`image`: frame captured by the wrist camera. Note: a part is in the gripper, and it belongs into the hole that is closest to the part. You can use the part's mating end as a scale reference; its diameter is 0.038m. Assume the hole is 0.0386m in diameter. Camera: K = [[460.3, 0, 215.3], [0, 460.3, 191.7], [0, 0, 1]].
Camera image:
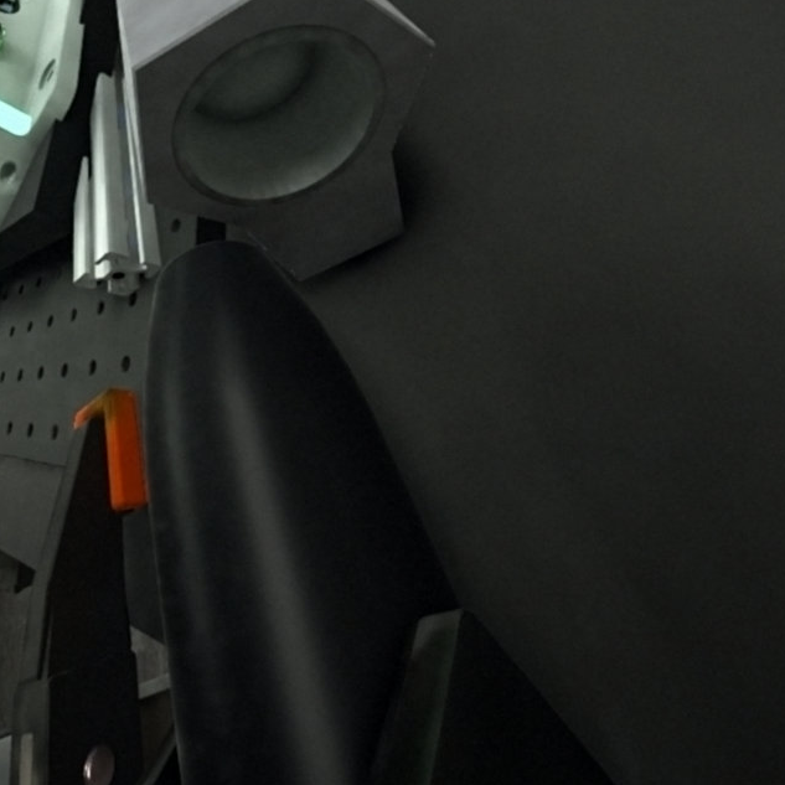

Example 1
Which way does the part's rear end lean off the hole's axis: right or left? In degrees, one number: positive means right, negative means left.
1

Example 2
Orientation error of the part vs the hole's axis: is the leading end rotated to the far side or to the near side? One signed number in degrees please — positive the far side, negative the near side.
-1

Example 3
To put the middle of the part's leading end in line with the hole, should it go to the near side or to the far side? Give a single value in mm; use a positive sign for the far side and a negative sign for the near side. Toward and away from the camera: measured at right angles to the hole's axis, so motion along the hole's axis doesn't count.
-22

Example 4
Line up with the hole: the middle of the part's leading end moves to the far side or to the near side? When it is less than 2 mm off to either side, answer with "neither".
Near side

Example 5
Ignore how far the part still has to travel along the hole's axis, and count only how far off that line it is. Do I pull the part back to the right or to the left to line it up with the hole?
right
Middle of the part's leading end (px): [212, 271]
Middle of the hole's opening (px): [280, 130]
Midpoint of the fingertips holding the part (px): [370, 708]
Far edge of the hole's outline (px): [294, 191]
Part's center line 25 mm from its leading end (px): [244, 385]
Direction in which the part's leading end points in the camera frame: [-0.24, -0.71, 0.66]
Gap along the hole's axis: 11 mm
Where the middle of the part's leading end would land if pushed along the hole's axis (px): [201, 232]
